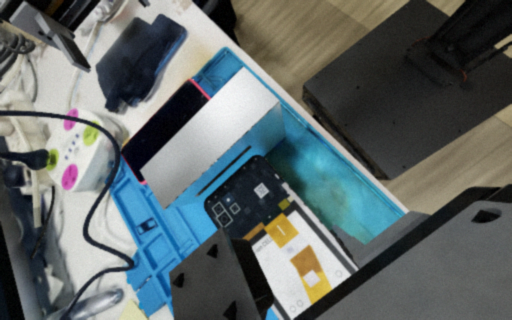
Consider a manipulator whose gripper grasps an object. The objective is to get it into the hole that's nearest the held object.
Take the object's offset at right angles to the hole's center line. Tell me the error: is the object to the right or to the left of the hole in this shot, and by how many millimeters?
To the right, 1.6 millimeters
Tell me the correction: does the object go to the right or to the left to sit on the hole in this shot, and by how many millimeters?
To the left, 1.6 millimeters
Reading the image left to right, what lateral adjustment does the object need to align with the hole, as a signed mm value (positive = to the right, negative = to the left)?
-1.6 mm
